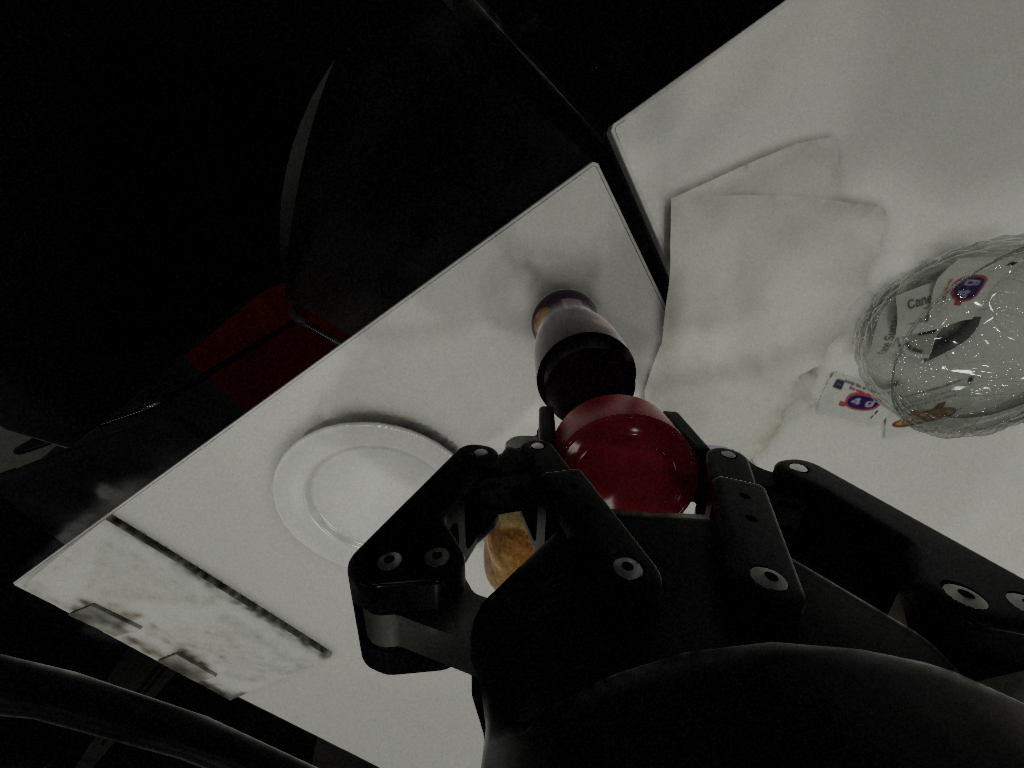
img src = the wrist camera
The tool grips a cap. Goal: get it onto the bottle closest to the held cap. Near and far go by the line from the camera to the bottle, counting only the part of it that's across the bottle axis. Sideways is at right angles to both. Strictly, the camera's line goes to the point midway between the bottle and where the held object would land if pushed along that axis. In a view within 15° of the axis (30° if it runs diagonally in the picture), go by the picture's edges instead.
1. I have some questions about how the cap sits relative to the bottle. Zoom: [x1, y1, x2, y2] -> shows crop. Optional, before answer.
[480, 330, 730, 580]
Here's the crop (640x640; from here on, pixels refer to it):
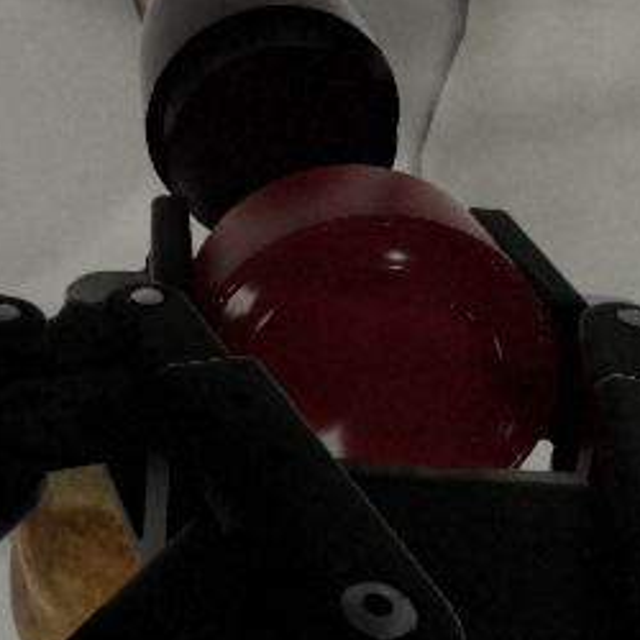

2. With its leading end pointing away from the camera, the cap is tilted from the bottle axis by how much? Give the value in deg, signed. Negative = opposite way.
10

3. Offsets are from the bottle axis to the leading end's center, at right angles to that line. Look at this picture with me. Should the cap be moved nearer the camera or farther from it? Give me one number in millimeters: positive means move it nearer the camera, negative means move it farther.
+12 mm
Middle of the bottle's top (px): x=281, y=152
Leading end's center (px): x=341, y=312
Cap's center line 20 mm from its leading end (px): x=367, y=381
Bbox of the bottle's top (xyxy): [167, 46, 398, 247]
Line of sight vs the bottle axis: 30°
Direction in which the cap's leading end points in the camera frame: [0.08, -0.30, 0.95]
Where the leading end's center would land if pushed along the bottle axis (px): x=300, y=205
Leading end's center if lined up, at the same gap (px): x=320, y=252
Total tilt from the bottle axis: 10°
